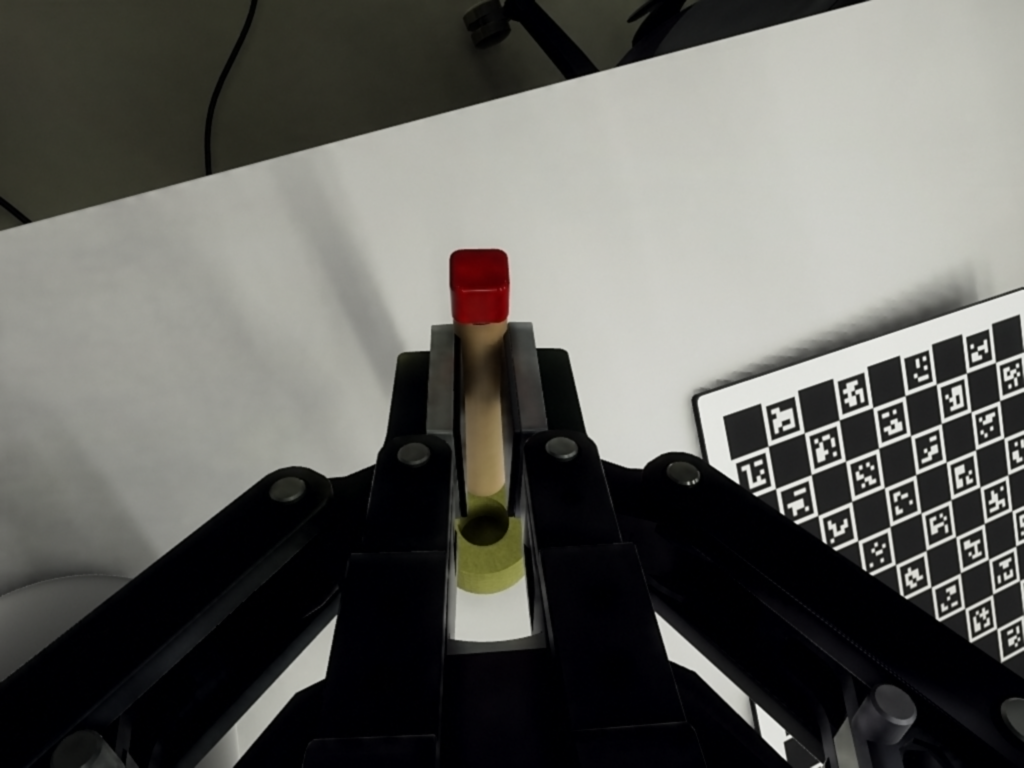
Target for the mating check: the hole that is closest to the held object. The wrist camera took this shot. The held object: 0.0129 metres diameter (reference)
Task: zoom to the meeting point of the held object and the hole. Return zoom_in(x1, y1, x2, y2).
zoom_in(400, 370, 600, 570)
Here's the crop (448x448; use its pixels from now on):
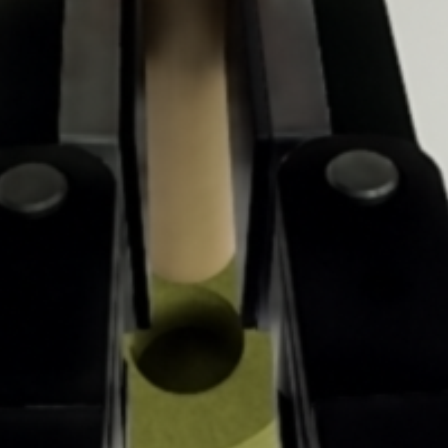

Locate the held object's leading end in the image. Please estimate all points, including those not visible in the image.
(186, 237)

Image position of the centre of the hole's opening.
(186, 338)

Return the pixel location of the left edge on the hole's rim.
(128, 342)

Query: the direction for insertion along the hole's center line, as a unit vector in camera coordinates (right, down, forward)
[-0.01, 0.57, 0.82]

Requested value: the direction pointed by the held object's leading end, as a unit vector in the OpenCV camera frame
[-0.03, 0.57, 0.82]

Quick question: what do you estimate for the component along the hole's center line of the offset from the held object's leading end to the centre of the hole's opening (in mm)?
23

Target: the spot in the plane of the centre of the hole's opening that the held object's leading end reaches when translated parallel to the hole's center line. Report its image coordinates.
(190, 310)

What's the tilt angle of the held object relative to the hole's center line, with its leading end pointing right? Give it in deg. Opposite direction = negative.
-1

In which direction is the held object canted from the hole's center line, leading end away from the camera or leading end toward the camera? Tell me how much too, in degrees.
0°

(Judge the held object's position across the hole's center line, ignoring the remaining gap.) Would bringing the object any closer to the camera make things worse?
No
